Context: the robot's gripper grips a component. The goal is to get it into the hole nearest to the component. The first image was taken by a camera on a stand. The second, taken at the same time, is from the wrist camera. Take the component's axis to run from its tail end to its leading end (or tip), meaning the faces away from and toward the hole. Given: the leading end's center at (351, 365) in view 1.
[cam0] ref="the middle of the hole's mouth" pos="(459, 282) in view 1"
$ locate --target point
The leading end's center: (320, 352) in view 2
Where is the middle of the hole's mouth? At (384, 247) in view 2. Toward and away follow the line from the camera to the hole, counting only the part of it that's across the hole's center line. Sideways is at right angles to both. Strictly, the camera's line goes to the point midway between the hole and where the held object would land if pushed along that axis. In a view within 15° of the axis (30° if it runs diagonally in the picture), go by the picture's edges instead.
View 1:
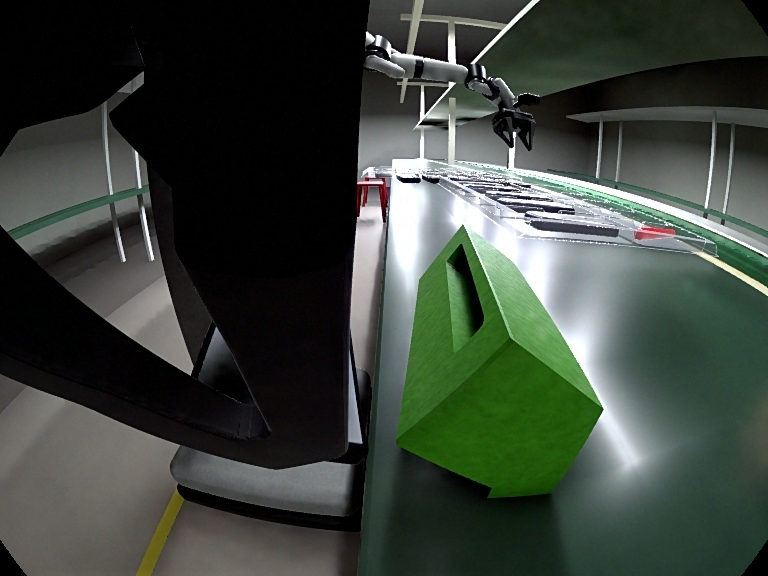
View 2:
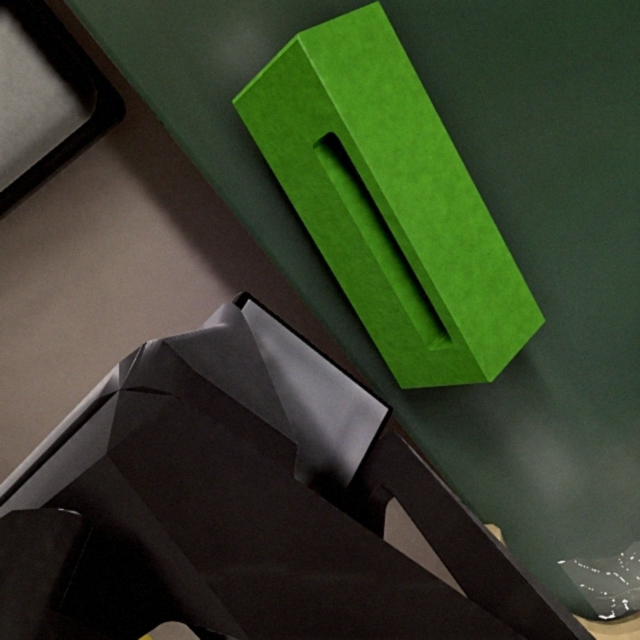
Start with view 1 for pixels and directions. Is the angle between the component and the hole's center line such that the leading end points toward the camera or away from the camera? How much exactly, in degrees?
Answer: Away, 16 deg

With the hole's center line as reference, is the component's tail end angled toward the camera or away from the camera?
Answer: Toward

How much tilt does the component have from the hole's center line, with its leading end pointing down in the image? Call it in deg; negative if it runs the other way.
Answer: -14

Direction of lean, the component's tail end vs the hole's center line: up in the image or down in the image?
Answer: Down

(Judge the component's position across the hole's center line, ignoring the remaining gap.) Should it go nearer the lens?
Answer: No

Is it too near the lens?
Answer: Yes

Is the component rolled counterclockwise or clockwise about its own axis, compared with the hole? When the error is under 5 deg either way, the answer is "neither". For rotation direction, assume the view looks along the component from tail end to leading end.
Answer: neither

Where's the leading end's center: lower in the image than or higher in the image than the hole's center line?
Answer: Lower
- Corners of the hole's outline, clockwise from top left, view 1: (461, 242), (485, 322), (453, 355), (445, 262)
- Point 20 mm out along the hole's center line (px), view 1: (395, 236)
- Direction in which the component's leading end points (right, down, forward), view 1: [0.87, 0.32, 0.38]
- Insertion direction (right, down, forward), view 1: [0.82, 0.56, 0.11]
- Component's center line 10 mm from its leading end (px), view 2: (300, 385)
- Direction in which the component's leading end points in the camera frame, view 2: [0.49, -0.80, 0.36]
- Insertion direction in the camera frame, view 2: [0.66, -0.53, 0.53]
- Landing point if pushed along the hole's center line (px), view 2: (349, 327)
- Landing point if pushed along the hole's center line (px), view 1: (391, 389)

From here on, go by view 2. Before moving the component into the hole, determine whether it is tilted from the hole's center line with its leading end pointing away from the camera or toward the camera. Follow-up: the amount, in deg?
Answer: Toward, 10 deg

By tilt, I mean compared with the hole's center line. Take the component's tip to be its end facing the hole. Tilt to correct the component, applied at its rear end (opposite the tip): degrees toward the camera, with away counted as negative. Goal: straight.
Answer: 10°
